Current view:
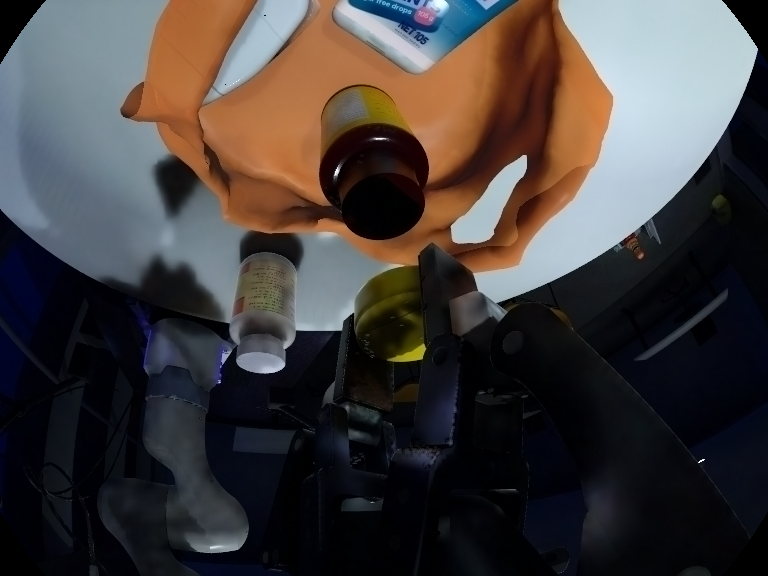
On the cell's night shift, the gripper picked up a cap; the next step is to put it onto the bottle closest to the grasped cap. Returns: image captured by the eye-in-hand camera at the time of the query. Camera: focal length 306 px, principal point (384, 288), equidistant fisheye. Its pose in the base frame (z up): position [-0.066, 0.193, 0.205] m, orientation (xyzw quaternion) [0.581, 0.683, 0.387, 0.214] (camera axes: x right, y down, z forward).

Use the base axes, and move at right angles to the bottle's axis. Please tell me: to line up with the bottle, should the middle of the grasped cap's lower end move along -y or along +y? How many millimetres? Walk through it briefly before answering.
Move right ≈ 0.3 mm, along [-0.43, 0.90, 0.00]
Move to the far side ≈ -21.9 mm, along [0.90, 0.43, 0.00]
y: 0.3 × 0.9 + -21.9 × 0.43 = -9.1 mm
So: -y, 9.1 mm
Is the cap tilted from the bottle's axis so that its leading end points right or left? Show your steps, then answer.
Leading end at (407, 303)
10 mm back along its center line: (411, 324)
If it were straight, that would be at (413, 325)
The difference has a component of 1.2 px left
At about 2.8 px/mm, that's 1.2 / 2.8 = 0.4 mm
Its rear end leans asin(0.4 / 10) = 2° that way, so its leading end points right
So: right
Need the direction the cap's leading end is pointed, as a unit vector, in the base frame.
[0.03, 0.06, -1.00]
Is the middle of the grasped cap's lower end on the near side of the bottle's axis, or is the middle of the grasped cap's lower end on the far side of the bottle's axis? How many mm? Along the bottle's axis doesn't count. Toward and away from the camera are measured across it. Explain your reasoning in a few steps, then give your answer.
Leading end at (407, 303), bottle at (383, 209)
Gap along the axis ≈ 30.0 mm
Pushed straight on, it lands at (393, 247)
Its miss has a component of 39.4 px to the far side
Scale that way ≈ 1.8 px/mm
Offset = 39.4 / 1.8 = 21.9 mm
So: far side, 21.9 mm
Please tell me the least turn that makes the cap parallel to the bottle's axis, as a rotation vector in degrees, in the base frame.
[-4, 2, 0]
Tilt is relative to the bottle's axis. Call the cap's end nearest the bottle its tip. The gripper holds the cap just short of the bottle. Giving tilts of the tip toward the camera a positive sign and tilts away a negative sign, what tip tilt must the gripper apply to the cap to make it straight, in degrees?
+3°
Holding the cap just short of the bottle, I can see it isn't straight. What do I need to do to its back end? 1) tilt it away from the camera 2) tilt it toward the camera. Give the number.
1
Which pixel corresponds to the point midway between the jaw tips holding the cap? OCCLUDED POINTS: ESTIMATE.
(403, 295)
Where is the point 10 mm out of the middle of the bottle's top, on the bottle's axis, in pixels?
(388, 225)
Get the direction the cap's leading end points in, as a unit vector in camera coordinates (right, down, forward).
[-0.10, -0.75, 0.65]
